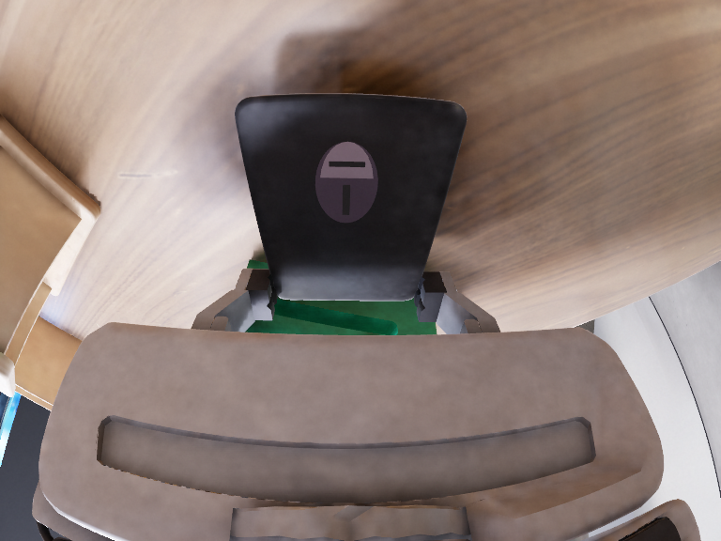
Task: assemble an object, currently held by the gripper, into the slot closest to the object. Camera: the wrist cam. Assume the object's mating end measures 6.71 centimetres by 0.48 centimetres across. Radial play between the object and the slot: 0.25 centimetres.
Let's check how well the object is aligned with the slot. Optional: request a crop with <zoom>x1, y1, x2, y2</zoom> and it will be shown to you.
<zoom>140, 0, 550, 410</zoom>
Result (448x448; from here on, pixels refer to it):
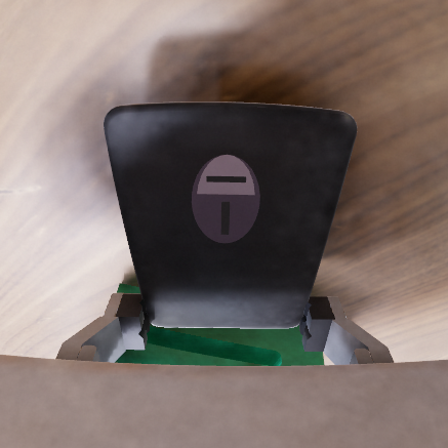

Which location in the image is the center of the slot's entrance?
(213,347)

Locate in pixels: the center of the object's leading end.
(225,325)

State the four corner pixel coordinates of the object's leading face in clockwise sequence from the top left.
(155,321), (294,322), (295,329), (154,328)

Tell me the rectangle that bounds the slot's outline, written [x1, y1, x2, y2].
[140, 326, 281, 366]

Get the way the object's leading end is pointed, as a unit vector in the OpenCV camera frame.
[-0.05, 0.61, 0.79]

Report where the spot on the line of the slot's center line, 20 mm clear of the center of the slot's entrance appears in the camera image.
(224,324)

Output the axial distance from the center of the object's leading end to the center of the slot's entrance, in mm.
21.6 mm

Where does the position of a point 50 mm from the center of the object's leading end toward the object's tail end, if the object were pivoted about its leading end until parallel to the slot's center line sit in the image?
(264,243)

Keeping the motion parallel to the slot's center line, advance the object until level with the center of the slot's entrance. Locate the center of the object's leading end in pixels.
(213,350)

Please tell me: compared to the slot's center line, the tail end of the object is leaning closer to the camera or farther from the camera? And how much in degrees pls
Closer, 8 degrees

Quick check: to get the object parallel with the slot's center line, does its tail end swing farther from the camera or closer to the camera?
Farther

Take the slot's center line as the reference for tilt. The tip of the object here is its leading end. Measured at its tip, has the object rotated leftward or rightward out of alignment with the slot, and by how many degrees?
Rightward, 13°

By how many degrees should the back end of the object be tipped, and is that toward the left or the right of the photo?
13°, toward the right.

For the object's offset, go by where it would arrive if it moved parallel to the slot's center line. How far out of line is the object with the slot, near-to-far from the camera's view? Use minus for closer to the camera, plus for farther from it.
-1.5 mm

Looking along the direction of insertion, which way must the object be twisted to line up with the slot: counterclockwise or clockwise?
clockwise

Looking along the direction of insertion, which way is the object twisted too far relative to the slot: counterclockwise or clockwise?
counterclockwise
